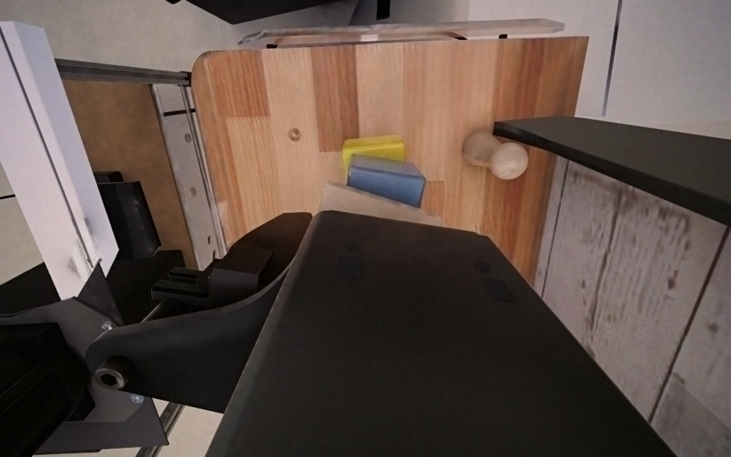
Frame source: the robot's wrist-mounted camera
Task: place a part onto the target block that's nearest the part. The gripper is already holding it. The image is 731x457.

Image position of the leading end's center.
(367, 251)

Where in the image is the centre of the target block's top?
(374, 246)

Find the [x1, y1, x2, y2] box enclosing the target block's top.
[328, 165, 428, 312]

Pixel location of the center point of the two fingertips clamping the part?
(366, 252)

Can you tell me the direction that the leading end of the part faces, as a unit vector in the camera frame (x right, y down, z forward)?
[-0.03, -0.26, 0.96]

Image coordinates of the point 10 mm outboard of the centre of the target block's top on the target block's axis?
(375, 257)

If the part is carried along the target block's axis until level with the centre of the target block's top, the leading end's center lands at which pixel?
(367, 245)

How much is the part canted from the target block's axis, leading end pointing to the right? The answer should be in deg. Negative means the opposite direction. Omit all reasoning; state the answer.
-1

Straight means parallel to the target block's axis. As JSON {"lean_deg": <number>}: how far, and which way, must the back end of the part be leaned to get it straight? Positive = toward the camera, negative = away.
{"lean_deg": -7}

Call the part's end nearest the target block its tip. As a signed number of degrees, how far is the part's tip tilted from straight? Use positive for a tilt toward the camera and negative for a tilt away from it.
-7°

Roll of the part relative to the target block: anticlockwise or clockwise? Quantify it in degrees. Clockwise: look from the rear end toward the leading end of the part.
7° clockwise

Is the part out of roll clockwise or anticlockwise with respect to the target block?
Clockwise
